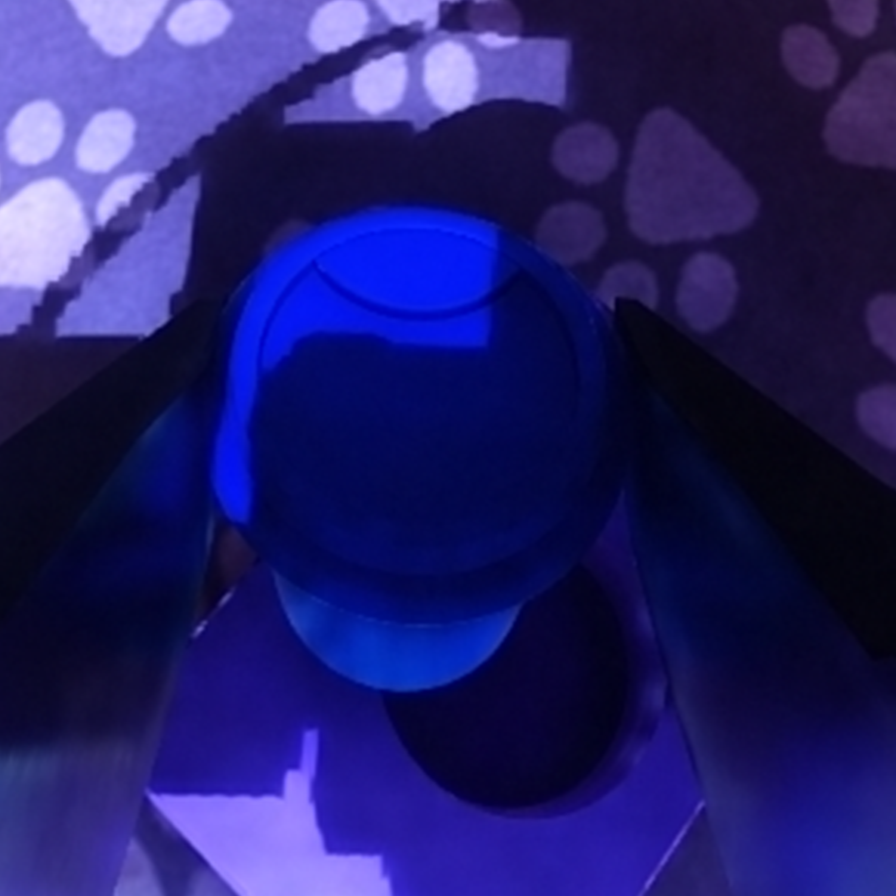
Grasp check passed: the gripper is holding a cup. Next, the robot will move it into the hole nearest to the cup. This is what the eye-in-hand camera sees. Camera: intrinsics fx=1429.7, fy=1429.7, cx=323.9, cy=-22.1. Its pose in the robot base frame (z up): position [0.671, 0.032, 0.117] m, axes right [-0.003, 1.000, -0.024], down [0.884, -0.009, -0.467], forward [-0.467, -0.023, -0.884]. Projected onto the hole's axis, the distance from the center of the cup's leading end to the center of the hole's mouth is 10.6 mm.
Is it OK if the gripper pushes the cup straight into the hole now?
No. Swing the cup's back end 15° toward the bottom of the picture, pivoting on its leading end. Move the cup 13.6 mm to the right and 8.2 mm toward the bottom of the picture. Then guide it straight in.
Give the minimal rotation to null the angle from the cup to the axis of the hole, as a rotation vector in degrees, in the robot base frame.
[1, 15, 0]
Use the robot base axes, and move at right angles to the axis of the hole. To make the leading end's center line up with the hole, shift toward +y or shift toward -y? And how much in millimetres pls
+y, 13.7 mm
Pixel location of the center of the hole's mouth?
[520, 650]
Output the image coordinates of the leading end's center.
[399, 562]
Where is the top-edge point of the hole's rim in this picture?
[511, 496]
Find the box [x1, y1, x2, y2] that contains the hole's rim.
[375, 498, 666, 819]
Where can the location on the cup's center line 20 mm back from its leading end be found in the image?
[406, 484]
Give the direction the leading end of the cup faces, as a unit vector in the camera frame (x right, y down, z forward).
[0.00, 0.68, 0.73]
